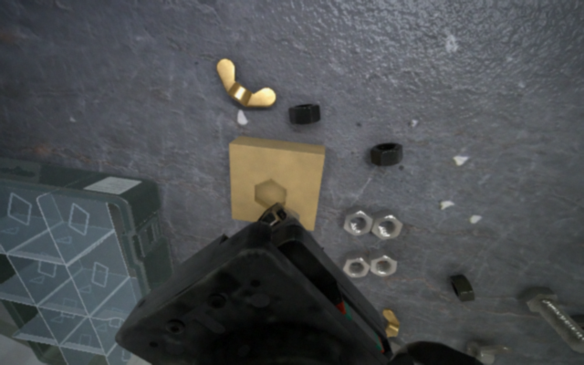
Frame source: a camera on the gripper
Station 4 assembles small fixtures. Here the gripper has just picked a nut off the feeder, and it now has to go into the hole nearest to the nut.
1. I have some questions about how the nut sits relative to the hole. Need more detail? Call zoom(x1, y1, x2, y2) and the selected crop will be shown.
zoom(230, 130, 350, 250)
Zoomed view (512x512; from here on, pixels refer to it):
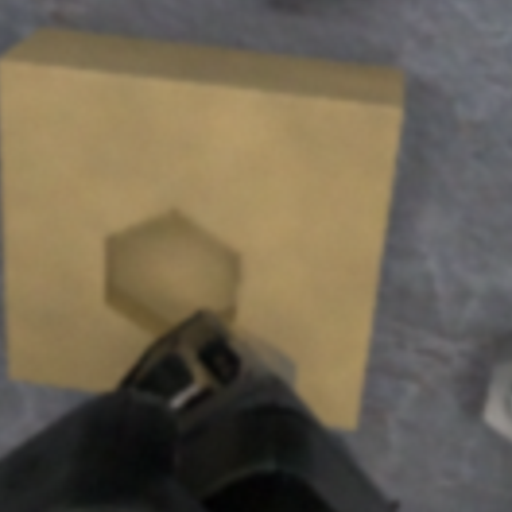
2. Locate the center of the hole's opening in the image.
[170, 279]
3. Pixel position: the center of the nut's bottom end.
[233, 377]
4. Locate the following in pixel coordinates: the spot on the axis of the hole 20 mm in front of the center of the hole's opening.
[146, 332]
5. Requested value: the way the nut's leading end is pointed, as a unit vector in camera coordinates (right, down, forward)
[0.18, -0.53, 0.83]
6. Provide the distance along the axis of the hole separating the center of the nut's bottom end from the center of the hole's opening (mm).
16
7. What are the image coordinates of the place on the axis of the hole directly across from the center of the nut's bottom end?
[151, 322]
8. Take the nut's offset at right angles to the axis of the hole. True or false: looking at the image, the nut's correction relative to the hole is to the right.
False
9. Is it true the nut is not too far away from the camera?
No
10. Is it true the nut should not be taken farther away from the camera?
Yes
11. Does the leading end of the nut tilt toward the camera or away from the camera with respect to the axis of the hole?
Toward
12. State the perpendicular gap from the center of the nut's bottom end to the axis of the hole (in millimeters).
18
